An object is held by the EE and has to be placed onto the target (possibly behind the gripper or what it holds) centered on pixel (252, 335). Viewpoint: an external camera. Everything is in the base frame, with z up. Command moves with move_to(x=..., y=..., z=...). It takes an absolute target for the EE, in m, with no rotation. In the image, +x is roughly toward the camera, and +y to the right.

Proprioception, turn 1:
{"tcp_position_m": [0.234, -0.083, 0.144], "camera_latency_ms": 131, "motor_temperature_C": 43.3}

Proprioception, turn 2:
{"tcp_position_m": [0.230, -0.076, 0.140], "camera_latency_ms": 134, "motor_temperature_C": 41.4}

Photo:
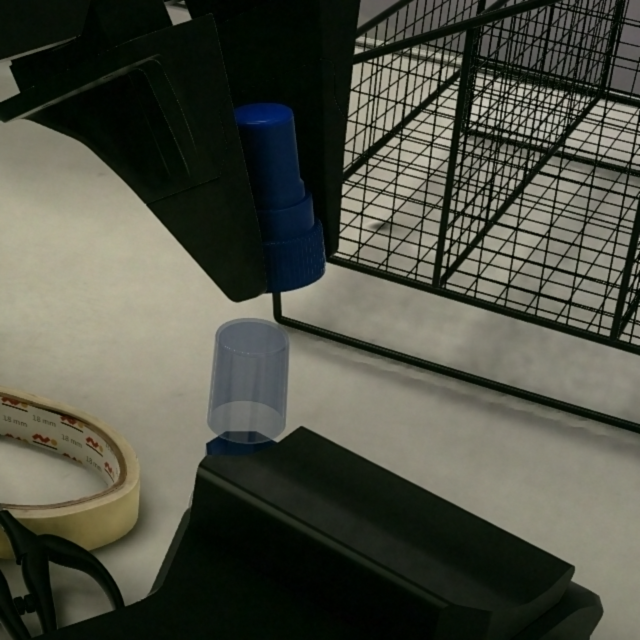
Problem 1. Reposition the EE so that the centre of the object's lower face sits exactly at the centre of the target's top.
move_to(x=0.230, y=-0.080, z=0.120)
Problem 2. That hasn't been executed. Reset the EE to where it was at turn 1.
move_to(x=0.234, y=-0.083, z=0.144)
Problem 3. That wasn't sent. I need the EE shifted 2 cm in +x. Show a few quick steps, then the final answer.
Now at [0.230, -0.076, 0.140]
Move by [0.020, 0.000, 0.000]
x: 0.230 + 0.020 = 0.250
y: -0.076 + 0.000 = -0.076
z: 0.140 + 0.000 = 0.140
So: move_to(x=0.250, y=-0.076, z=0.140)
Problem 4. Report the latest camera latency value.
134 ms
